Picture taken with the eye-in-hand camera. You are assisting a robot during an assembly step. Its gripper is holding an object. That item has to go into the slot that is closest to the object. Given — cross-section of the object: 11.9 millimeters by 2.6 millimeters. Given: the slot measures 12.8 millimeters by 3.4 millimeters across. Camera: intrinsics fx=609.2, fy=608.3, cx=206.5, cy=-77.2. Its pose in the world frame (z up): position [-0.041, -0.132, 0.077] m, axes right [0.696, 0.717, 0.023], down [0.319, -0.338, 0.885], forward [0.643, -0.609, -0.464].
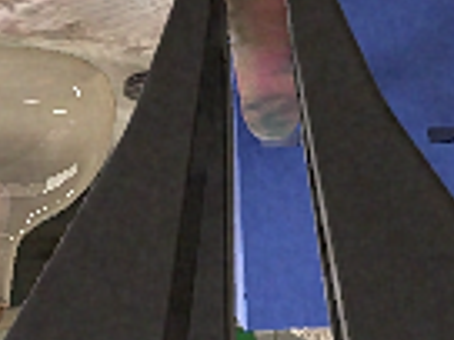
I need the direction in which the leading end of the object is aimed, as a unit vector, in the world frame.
[0.76, -0.55, 0.33]

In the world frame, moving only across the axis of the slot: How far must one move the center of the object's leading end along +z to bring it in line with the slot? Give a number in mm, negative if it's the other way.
0.0

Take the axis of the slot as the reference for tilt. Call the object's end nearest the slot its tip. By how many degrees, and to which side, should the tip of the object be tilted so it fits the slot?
10° to the left

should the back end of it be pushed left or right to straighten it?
right

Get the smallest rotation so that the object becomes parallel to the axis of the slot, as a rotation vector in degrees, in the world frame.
[14, 13, -10]

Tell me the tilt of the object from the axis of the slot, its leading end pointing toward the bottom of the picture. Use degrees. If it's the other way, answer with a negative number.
19

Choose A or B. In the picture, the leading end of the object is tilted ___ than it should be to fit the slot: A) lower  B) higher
A

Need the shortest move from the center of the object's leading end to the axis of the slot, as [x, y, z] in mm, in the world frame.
[2.6, 2.5, 0.0]

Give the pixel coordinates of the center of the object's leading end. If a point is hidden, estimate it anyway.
(274, 136)

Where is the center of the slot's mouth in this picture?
(288, 139)

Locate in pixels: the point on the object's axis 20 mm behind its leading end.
(268, 87)

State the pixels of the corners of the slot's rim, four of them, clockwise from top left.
(259, 131), (314, 130), (316, 146), (260, 147)

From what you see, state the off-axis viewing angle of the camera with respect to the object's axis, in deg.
28

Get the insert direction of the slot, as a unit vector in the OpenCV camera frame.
[-0.03, 0.47, 0.88]

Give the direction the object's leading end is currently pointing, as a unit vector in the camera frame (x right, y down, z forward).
[0.14, 0.72, 0.67]

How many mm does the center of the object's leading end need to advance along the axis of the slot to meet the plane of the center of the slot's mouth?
Hard to tell when looking along the axis: probably 0 to 10 mm. A look from the side would help.

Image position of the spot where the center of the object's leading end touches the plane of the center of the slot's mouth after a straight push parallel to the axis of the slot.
(272, 139)

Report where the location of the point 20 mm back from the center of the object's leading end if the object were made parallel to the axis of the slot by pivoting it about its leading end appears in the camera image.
(288, 120)

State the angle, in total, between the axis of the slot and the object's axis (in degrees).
22
